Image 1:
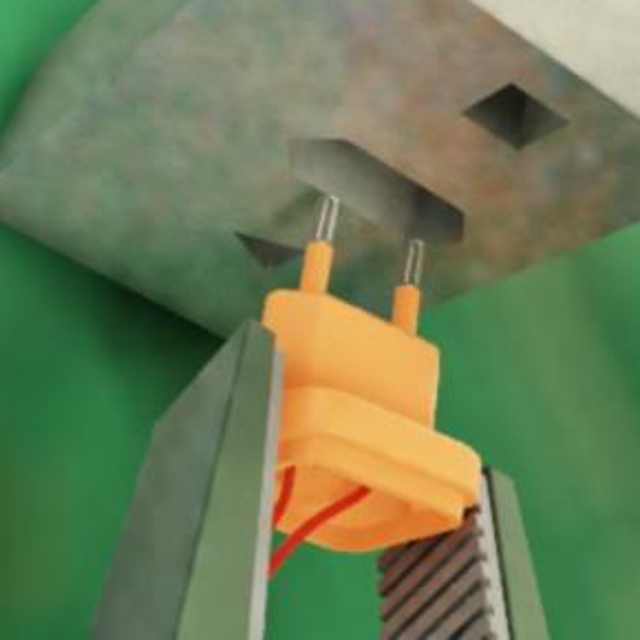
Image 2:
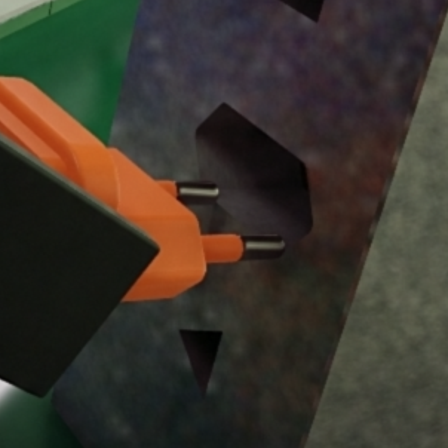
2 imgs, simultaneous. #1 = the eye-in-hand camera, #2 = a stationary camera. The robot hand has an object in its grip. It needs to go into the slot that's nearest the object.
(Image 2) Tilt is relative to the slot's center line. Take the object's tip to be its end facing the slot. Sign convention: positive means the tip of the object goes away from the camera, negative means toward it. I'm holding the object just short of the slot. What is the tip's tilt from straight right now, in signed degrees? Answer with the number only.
5.3
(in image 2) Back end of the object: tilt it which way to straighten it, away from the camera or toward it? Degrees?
Away from the camera, 5.3°
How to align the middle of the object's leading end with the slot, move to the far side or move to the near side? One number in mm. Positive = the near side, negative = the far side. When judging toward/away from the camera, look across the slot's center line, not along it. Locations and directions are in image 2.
-0.6
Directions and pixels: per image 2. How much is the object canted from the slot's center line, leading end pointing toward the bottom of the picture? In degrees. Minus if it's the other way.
0.3
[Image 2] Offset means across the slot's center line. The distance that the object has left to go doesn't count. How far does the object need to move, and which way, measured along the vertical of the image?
6.6 mm toward the top
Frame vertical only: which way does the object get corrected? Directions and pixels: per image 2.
Toward the top
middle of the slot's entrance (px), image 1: (377, 192)
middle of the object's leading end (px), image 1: (372, 220)
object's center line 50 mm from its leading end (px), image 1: (324, 539)
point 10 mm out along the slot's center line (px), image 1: (363, 247)
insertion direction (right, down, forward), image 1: [0.22, -0.74, 0.64]
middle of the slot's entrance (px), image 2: (250, 176)
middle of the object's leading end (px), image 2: (246, 218)
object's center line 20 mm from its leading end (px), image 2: (141, 220)
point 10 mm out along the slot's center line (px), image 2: (196, 176)
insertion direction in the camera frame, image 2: [0.78, -0.04, 0.62]
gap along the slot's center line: 1.3 mm
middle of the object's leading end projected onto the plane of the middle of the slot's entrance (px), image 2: (252, 218)
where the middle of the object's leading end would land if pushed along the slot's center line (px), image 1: (374, 213)
